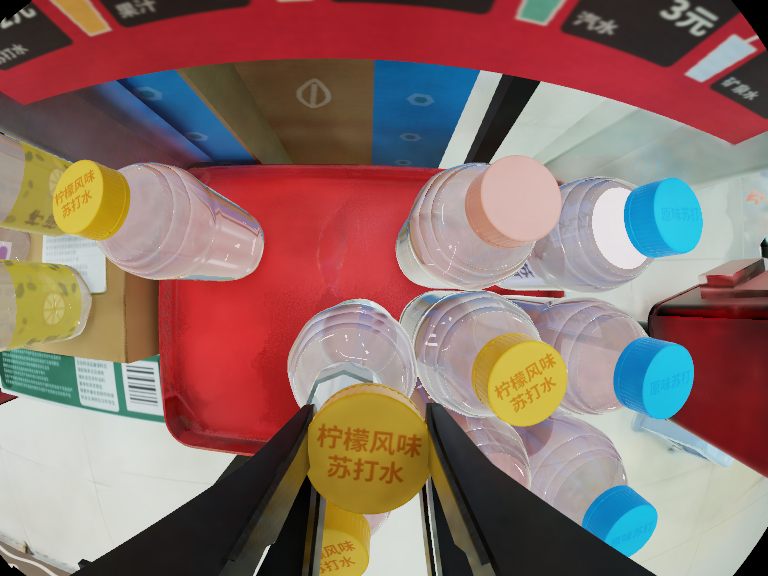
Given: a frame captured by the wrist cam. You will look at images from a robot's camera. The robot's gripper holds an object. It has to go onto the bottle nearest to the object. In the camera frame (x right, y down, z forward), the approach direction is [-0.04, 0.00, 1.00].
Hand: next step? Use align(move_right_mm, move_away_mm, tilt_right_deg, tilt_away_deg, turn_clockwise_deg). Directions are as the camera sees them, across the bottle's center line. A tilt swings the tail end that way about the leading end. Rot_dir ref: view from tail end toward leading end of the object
align(-8.0, -1.4, 2, 9, 0)
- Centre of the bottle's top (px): [344, 408]
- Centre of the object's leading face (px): [369, 438]
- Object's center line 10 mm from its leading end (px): [368, 447]
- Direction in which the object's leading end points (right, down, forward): [-0.02, 0.16, 0.99]
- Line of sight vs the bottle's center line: 18.4 degrees
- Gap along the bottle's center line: 19.9 mm
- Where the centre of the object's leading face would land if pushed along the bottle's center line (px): [369, 415]
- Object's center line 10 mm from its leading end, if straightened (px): [369, 453]
